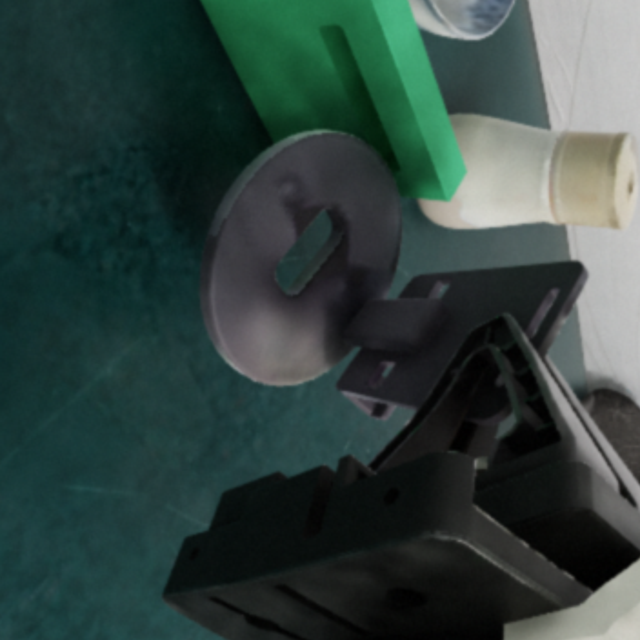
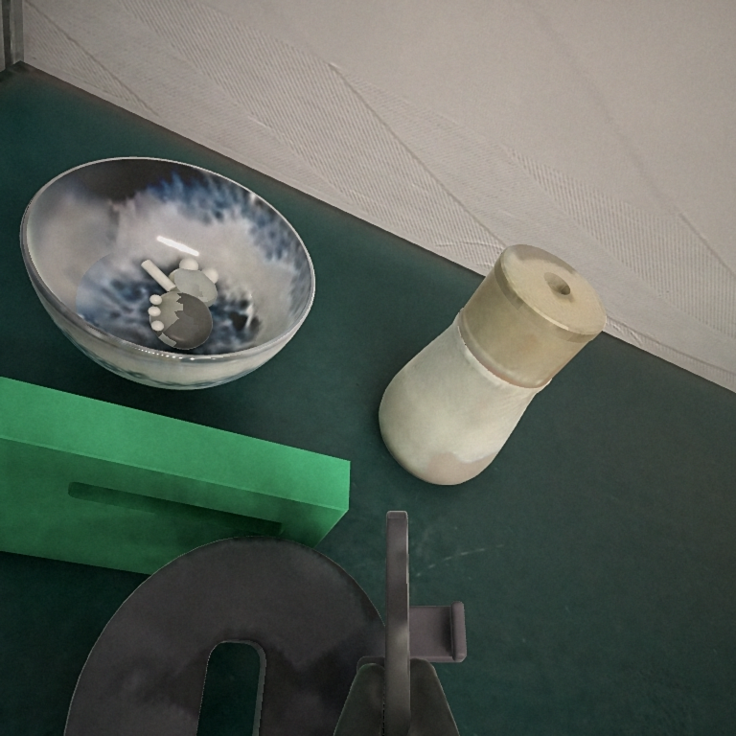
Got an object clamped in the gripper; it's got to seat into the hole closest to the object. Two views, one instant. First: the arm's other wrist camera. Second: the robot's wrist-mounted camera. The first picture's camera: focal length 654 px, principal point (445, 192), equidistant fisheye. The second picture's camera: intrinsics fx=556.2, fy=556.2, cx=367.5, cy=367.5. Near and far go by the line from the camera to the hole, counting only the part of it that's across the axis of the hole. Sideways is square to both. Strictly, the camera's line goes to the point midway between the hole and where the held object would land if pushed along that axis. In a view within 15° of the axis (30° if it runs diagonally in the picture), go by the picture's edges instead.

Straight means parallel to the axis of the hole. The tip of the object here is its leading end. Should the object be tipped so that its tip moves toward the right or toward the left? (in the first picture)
Its tip should move toward the left.
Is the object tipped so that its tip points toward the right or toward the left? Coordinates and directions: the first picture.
Its tip points toward the right.
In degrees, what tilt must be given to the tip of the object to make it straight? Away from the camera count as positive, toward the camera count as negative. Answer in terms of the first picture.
+7.9°
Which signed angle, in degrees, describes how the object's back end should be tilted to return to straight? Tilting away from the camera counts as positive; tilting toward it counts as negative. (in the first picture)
-7.9°
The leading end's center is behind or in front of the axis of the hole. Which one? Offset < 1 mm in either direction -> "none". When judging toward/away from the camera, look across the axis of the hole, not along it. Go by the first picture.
Behind
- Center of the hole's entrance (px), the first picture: (361, 103)
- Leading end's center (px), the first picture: (386, 171)
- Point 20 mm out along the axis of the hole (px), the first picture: (331, 140)
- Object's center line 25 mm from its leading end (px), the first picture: (346, 221)
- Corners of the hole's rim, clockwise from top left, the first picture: (317, 26), (340, 24), (402, 172), (380, 170)
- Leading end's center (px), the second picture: (272, 538)
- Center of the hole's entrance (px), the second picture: (182, 510)
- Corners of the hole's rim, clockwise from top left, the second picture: (69, 480), (288, 524), (279, 537), (67, 496)
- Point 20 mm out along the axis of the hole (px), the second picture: (165, 578)
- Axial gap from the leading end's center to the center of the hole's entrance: 4 mm
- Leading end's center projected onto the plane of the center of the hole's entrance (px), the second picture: (274, 526)
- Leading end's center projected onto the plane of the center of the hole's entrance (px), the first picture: (391, 164)
